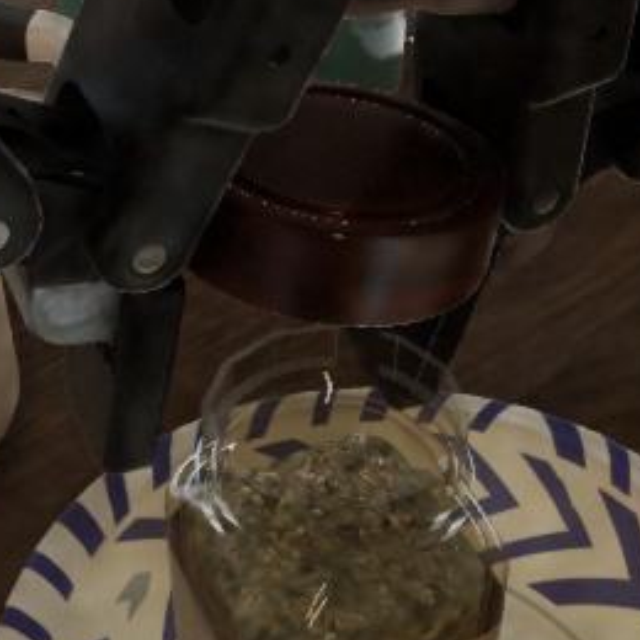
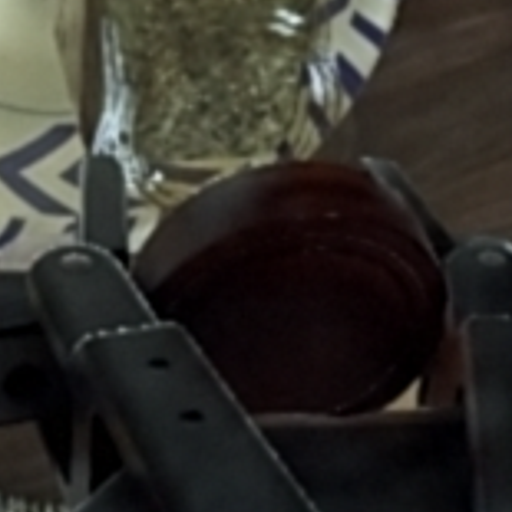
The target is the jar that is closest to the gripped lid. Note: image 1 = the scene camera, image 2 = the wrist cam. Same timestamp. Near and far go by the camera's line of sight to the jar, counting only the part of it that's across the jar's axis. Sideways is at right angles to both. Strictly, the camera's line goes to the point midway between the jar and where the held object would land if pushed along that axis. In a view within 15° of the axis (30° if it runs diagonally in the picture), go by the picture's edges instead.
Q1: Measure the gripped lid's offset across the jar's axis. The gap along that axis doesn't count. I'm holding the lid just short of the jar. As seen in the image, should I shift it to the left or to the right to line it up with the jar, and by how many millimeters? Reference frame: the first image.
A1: To the right, 2.1 mm
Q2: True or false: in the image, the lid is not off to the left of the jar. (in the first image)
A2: False
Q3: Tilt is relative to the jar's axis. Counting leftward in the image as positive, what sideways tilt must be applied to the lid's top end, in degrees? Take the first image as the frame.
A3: 7°
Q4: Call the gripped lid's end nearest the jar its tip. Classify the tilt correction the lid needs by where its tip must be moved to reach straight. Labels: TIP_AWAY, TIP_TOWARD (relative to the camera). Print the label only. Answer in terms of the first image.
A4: TIP_AWAY
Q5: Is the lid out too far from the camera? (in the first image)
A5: Yes
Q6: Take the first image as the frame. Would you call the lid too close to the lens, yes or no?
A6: No
